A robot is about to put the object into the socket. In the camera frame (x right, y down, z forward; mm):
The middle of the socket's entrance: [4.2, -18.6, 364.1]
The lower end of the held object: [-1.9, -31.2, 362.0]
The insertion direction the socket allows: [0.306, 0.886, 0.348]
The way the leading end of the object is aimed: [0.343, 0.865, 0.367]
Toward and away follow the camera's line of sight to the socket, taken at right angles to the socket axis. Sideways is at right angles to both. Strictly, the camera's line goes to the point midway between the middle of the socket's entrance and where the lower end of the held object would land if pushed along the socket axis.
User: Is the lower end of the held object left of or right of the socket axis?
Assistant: left
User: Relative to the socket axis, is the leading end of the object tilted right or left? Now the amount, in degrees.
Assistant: right, 2.4°
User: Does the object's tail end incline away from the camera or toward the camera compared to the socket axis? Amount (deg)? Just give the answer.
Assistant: toward, 1.3°
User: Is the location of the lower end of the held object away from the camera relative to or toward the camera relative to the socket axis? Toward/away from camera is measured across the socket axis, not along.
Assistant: away
